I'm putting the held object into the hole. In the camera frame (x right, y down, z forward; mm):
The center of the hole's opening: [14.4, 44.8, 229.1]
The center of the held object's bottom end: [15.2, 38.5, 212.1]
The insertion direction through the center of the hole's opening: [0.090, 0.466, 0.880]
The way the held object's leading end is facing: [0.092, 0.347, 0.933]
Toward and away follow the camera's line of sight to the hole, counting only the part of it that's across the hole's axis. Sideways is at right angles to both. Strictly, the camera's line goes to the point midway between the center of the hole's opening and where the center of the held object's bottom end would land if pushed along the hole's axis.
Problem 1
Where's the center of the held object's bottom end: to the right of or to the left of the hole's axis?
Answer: right
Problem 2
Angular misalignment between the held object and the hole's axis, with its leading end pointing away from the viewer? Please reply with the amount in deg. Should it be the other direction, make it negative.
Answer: +7
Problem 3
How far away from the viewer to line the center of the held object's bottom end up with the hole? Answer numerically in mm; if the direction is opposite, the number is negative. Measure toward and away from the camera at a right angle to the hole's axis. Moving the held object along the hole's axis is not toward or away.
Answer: +2.6
